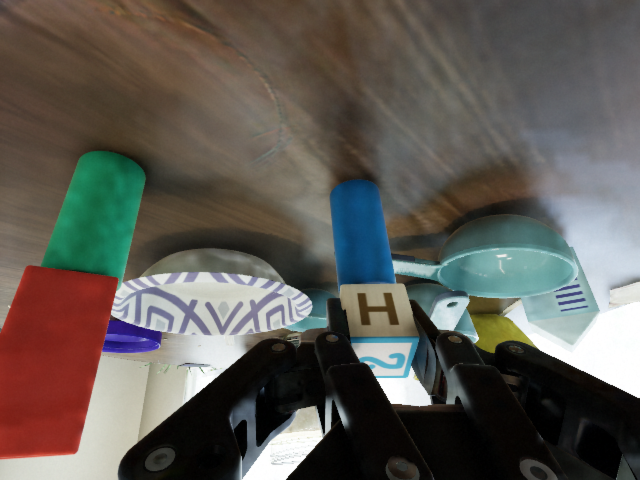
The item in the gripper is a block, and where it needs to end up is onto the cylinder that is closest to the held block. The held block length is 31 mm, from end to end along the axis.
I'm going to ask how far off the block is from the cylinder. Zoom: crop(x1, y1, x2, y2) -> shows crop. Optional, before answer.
crop(290, 250, 430, 390)
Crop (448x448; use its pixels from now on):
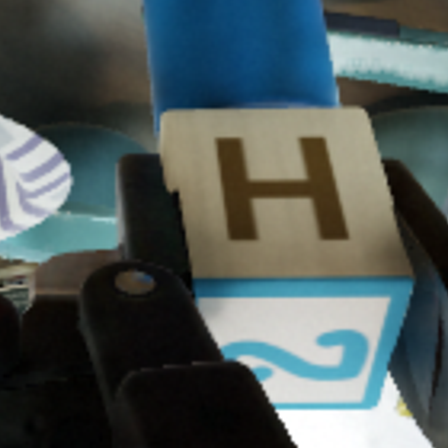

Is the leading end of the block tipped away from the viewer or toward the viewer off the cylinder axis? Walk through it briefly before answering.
If it were straight, the block would be seen about 73° from end-on
It's seen about 49° from end-on
Its rear end leans 73 - 49 = 24° toward the viewer, so its leading end points away from the viewer
Final answer: away

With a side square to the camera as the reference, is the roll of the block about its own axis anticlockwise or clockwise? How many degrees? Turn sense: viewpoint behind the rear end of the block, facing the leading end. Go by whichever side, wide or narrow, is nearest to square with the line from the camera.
clockwise, 11°

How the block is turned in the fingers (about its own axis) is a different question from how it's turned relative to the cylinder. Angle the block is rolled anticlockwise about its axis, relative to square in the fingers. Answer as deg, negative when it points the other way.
2

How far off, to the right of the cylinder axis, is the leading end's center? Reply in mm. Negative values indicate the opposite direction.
0.0
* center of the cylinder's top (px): (248, 134)
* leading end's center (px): (253, 172)
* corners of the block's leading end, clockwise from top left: (157, 106), (366, 103), (339, 232), (152, 235)
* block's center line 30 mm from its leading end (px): (283, 346)
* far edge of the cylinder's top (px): (252, 163)
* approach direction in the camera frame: [-0.07, -0.88, 0.48]
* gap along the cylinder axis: 6.2 mm
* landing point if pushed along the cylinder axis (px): (248, 134)
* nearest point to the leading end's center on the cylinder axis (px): (254, 173)
